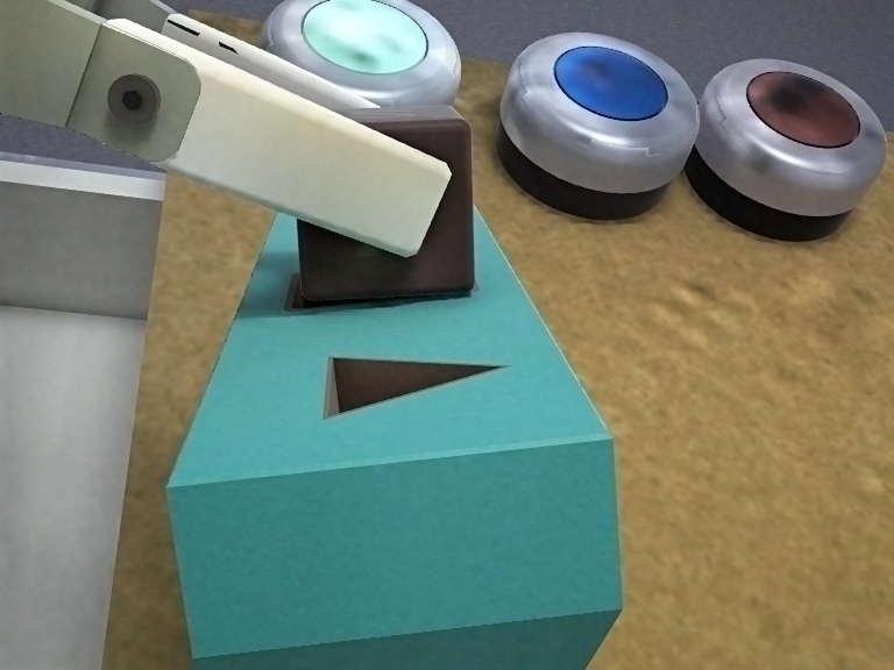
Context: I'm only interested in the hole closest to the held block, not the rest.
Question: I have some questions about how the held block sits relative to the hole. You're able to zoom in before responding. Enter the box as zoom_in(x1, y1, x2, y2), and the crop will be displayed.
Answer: zoom_in(150, 110, 520, 480)
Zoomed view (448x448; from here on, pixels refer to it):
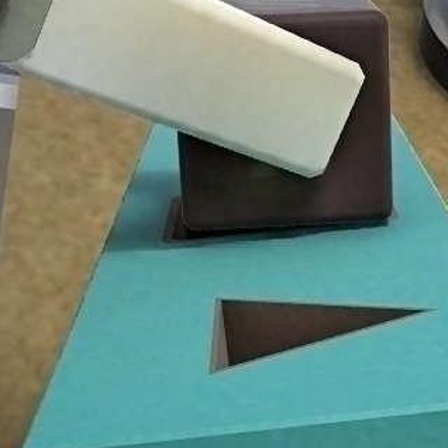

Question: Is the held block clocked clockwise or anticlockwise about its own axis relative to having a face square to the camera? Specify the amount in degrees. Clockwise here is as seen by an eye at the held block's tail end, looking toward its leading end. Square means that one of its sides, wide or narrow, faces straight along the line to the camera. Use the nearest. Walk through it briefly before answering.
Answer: Across its leading end, its midline runs from (186, 210) to (383, 200)
Square to the camera, that would run from (186, 209) to (383, 201)
So it's rolled about 2° anticlockwise
Answer: 2 degrees anticlockwise

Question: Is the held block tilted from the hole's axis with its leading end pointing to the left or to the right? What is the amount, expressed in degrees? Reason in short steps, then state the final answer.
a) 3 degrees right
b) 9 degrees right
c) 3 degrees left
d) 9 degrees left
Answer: Leading end at (285, 205)
30 mm back along its center line: (277, 16)
If it were straight, that would be at (265, 16)
The difference has a component of 11.5 px to the right
At about 6.48 px/mm, that's 11.5 / 6.48 = 1.8 mm
Its tail end leans asin(1.8 / 30) = 3° that way, so its leading end points to the left
Answer: c

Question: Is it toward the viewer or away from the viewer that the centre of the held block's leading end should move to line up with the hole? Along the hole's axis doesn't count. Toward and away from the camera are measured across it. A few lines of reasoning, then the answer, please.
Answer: Leading end at (285, 205), hole at (278, 206)
Gap along the axis ≈ 1.6 mm
Pushed straight in, it lands at (286, 215)
Its miss has a component of 9.1 px toward the viewer
Scale that way ≈ 1.32 px/mm
Offset = 9.1 / 1.32 = 6.9 mm
Answer: away

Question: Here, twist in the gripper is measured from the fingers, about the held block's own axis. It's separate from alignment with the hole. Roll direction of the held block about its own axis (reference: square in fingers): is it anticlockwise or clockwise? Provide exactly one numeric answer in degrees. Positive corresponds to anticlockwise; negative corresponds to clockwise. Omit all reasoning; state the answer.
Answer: +5

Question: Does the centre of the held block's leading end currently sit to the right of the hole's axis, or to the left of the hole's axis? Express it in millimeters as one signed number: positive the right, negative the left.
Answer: +1.1

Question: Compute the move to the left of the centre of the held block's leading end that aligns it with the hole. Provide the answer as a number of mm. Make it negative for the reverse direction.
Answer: +1.1

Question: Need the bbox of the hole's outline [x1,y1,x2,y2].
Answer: [170, 176, 389, 241]

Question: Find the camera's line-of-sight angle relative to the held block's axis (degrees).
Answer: 77

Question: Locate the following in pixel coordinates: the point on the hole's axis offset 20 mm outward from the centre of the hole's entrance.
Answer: (265, 85)

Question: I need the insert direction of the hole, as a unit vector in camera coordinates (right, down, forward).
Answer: [0.09, 0.96, 0.26]

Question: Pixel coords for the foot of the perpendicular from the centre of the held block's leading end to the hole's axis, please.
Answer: (277, 197)
